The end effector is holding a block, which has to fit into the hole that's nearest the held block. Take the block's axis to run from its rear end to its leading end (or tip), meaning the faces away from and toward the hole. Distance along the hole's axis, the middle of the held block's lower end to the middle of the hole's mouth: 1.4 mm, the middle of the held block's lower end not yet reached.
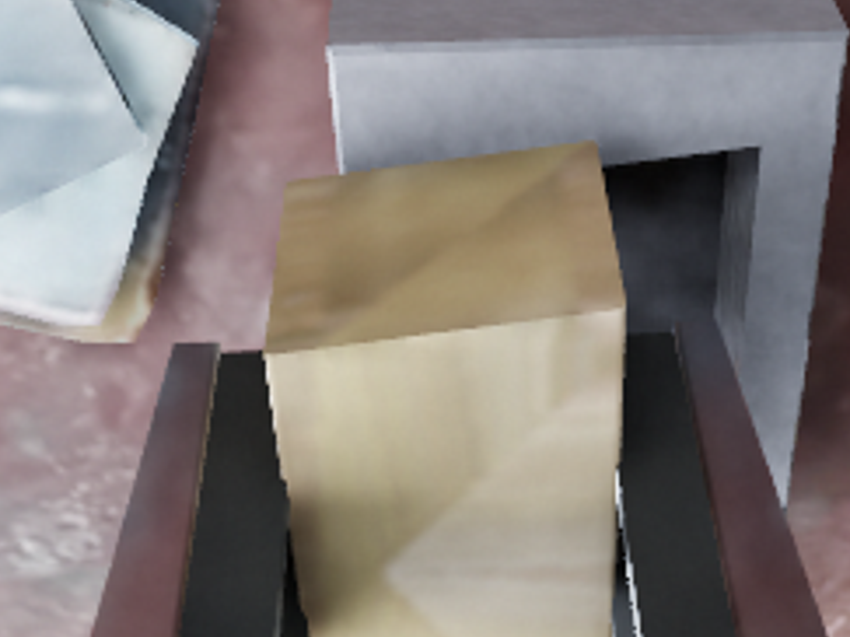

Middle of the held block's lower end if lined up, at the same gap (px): (597, 382)
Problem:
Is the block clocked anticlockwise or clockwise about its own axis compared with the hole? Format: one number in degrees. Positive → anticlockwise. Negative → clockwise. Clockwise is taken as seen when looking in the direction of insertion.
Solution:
0
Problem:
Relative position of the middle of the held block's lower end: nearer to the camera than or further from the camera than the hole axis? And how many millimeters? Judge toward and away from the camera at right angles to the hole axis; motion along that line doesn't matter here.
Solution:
3.6 mm nearer
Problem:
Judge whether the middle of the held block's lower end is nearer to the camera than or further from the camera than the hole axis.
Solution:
Nearer
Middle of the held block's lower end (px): (450, 367)
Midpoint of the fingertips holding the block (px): (452, 422)
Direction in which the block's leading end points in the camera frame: [-0.07, -0.63, 0.78]
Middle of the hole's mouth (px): (596, 373)
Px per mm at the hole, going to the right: 9.2
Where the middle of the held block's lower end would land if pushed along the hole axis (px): (450, 359)
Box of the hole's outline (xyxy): [443, 145, 761, 561]
